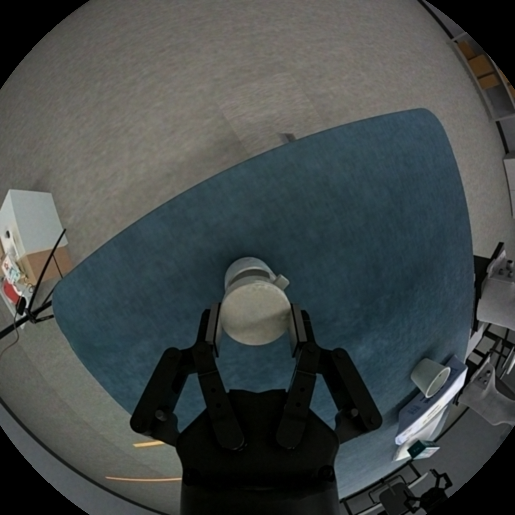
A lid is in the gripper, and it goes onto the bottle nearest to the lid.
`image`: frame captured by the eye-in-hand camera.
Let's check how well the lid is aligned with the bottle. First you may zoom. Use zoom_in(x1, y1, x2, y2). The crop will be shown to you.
zoom_in(200, 250, 310, 360)
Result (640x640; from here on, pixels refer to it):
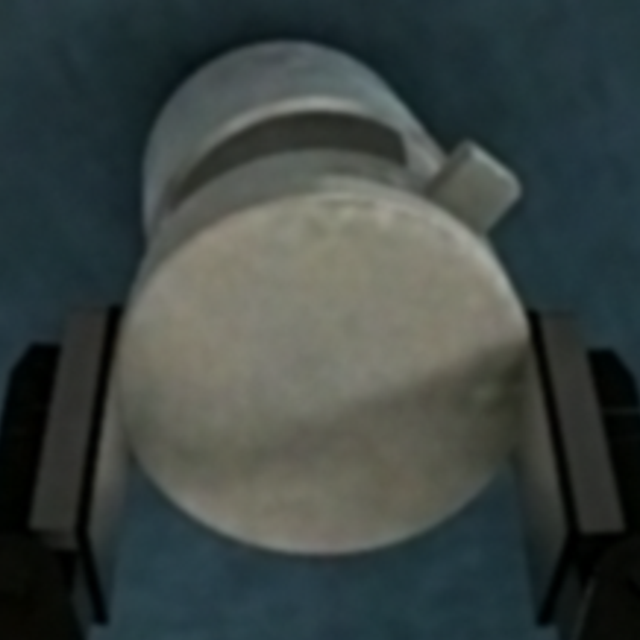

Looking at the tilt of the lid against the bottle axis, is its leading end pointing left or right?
right

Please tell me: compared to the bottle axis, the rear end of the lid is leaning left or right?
left

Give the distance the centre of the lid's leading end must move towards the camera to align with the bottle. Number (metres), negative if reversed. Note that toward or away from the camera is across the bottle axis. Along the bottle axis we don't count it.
0.0072

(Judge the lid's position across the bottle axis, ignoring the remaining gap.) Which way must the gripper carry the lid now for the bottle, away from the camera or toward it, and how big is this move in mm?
Toward the camera, 7.2 mm.

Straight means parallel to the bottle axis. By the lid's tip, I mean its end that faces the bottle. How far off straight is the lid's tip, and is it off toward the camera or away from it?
2°, toward the camera

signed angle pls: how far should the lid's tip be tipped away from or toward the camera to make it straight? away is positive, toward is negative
+2°

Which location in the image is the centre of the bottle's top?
(314, 260)

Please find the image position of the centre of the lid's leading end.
(320, 323)

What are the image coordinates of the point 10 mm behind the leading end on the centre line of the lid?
(322, 357)

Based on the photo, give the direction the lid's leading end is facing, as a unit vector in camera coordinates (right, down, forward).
[-0.03, -0.25, 0.97]

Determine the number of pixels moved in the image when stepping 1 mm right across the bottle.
6.9

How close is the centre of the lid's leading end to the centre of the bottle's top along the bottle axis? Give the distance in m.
0.0060 m

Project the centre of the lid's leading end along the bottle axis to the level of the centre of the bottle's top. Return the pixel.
(314, 308)

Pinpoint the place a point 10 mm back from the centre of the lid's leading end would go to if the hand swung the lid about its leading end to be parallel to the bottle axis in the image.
(330, 352)
